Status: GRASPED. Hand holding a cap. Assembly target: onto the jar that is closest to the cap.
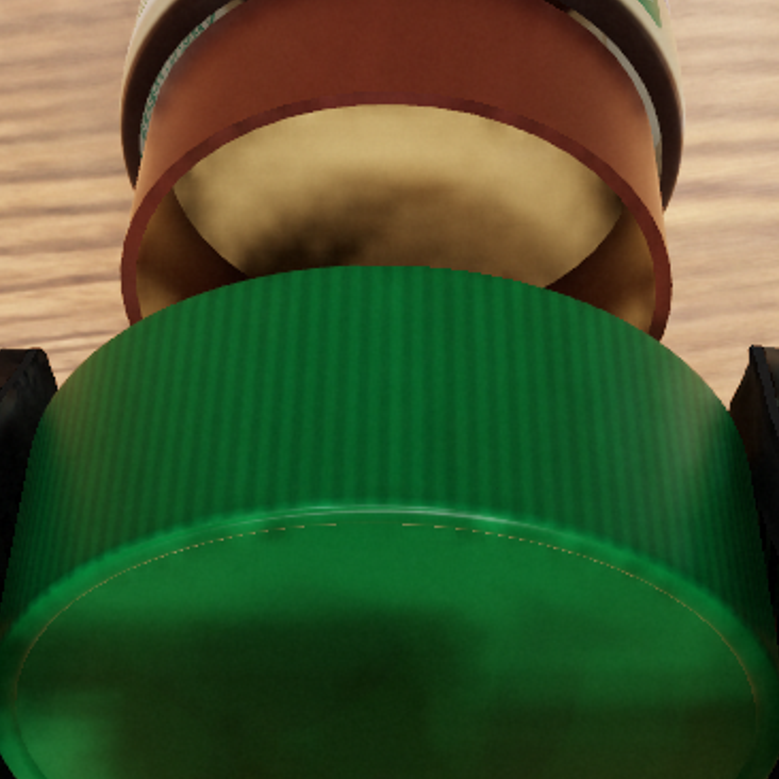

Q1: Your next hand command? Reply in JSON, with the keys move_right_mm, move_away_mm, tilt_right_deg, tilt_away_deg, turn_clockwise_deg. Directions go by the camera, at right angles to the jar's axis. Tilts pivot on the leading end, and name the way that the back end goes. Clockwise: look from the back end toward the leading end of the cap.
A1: {"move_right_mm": -0.1, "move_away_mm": 0.0, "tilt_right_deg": -1, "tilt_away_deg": -1, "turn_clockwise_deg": 0}
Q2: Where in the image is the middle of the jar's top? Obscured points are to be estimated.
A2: [394, 300]
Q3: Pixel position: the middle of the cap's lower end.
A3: [387, 508]
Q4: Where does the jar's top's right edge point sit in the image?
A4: [672, 311]
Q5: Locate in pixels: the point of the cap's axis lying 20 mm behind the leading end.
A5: [383, 709]
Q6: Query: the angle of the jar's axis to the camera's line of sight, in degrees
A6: 47.6 degrees
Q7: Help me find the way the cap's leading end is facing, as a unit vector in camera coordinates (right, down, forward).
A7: [0.03, -0.63, 0.77]
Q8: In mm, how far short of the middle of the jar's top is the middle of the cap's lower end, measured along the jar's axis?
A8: 26 mm
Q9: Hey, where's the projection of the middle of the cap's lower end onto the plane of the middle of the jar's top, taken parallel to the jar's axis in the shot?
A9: [394, 300]
